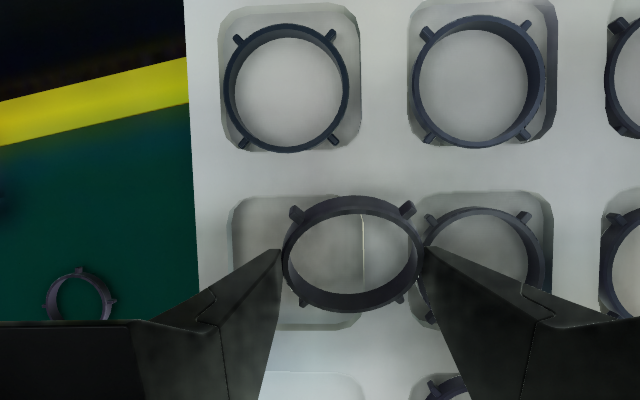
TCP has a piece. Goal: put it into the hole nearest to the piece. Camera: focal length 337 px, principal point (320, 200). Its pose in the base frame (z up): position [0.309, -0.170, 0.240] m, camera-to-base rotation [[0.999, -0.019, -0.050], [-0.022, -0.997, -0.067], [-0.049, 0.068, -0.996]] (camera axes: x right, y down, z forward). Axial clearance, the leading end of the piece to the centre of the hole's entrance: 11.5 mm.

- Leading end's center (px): (350, 251)
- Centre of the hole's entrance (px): (295, 263)
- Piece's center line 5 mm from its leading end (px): (351, 261)
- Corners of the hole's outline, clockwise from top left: (224, 195), (363, 193), (365, 331), (230, 331)
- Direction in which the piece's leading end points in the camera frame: [-0.01, -0.53, 0.84]
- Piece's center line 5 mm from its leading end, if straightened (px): (351, 254)
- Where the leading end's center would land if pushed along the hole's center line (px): (349, 244)

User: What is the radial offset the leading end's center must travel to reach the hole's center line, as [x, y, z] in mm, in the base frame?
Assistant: [-20.5, -7.0, 0.0]

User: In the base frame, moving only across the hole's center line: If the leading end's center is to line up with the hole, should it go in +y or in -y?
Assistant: -y

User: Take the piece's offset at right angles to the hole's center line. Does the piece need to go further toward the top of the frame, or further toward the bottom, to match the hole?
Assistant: Further toward the bottom

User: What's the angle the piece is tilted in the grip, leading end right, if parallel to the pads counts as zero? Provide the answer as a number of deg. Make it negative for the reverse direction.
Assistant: -1

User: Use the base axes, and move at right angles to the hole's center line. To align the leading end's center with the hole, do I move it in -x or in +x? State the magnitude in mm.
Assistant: 21 mm -x

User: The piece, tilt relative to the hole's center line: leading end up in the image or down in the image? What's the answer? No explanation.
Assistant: Up

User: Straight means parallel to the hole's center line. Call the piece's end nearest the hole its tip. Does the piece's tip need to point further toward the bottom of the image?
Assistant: Yes

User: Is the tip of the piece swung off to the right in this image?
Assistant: No.

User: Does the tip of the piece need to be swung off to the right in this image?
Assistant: Yes.
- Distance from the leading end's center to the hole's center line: 22 mm
